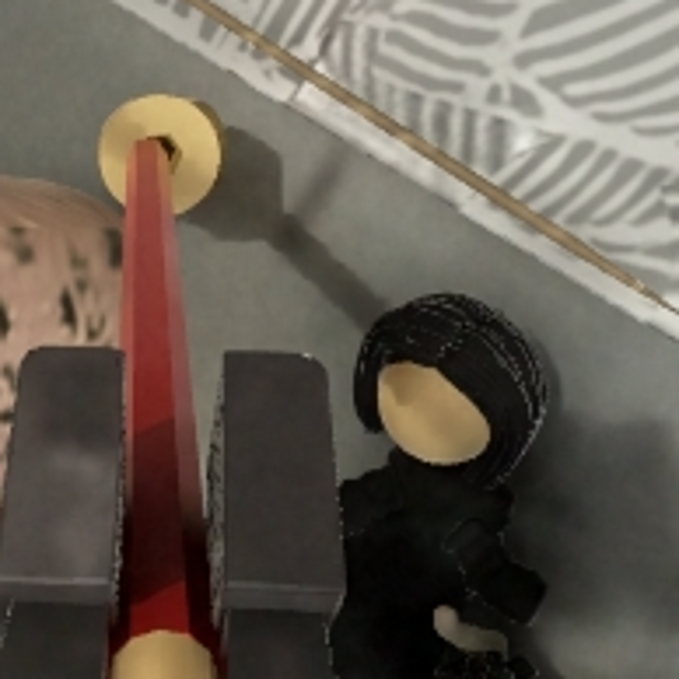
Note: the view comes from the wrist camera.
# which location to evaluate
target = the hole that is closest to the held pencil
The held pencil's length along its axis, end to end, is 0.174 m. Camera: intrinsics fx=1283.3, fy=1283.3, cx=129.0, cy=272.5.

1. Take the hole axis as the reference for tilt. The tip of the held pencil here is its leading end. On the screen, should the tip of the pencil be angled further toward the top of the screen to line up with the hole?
No
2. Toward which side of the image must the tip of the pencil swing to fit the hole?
Left
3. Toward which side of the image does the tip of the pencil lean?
Right
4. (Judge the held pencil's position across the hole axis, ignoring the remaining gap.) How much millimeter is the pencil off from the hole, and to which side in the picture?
2.4 mm to the left
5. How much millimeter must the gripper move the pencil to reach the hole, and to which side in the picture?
2.4 mm to the right
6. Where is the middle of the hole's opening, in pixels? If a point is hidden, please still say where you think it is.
(159, 156)
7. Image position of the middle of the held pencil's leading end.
(147, 155)
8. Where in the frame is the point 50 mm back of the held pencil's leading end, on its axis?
(149, 228)
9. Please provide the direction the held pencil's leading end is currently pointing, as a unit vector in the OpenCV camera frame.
[0.01, -0.30, 0.95]
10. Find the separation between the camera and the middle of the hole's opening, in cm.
23.7 cm
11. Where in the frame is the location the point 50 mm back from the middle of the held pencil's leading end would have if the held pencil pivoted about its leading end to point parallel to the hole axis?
(162, 167)
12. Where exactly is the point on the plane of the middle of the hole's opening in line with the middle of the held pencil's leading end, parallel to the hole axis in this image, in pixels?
(146, 154)
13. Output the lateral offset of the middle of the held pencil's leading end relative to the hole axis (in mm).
2.4 mm
